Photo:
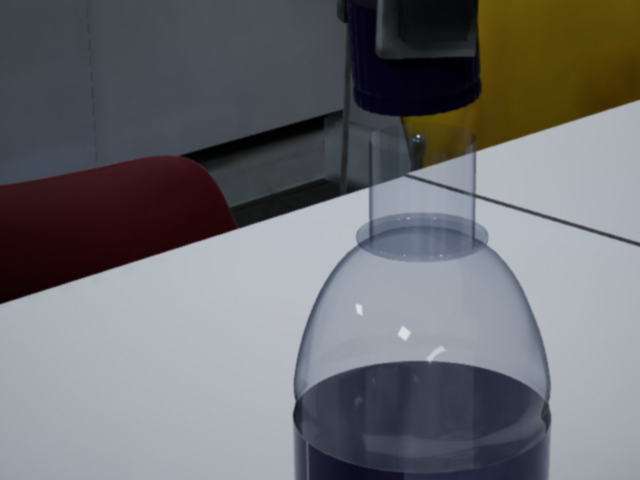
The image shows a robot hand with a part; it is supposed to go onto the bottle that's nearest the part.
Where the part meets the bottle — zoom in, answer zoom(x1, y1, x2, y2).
zoom(240, 0, 600, 360)
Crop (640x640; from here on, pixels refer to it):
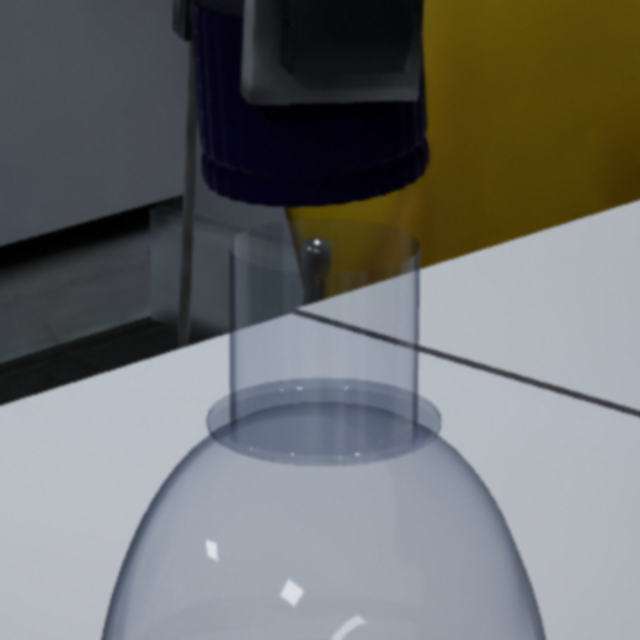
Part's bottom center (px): x=315, y=173
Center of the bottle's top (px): x=323, y=415
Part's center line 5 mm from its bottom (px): x=313, y=136
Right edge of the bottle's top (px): x=442, y=415
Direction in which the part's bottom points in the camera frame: [0.08, 0.92, 0.38]
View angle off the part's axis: 72 degrees

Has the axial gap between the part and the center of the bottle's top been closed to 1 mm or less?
No
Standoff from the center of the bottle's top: 30.5 mm
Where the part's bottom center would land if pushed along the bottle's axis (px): x=315, y=391

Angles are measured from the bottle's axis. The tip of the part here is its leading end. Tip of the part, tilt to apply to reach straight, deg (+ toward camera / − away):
3°

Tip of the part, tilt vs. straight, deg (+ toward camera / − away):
-3°

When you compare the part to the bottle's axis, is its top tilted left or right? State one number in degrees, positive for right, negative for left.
-4

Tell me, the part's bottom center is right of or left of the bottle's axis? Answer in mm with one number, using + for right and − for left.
-1.1

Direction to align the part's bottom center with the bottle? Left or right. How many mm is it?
Right, 1.1 mm

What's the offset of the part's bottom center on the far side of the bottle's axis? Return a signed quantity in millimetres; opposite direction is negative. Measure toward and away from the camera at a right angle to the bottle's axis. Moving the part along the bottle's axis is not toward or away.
9.3
